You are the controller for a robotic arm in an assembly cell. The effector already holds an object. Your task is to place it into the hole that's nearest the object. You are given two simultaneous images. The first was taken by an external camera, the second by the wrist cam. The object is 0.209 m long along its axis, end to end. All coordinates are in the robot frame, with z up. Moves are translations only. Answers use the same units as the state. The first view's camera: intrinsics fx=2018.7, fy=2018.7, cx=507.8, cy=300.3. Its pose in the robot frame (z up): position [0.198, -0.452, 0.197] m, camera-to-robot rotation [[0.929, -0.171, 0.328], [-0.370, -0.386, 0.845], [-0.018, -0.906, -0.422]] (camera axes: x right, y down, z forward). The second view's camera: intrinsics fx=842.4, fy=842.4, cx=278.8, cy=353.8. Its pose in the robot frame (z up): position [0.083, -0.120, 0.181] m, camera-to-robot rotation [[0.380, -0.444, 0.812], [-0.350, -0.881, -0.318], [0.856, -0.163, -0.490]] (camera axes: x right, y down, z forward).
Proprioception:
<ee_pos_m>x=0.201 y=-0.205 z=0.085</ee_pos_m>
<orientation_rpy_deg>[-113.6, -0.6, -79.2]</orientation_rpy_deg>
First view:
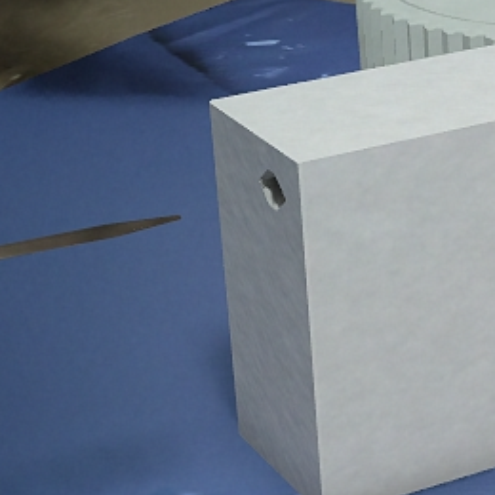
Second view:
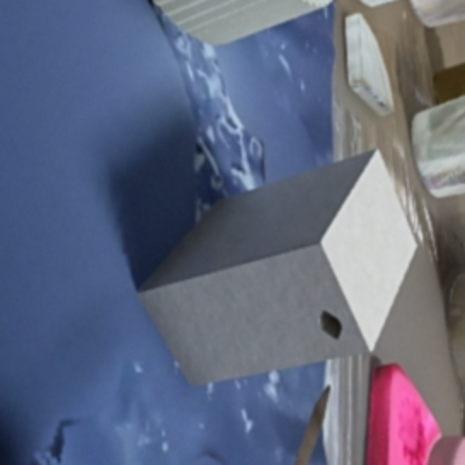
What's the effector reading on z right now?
0.085
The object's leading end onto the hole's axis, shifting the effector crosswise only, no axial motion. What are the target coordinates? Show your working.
Now at x=0.201 y=-0.205 z=0.085
Move by x=-0.001 y=0.007 z=-0.002
x: 0.201 - 0.001 = 0.200
y: -0.205 + 0.007 = -0.198
z: 0.085 - 0.002 = 0.083
Answer: x=0.200 y=-0.198 z=0.083
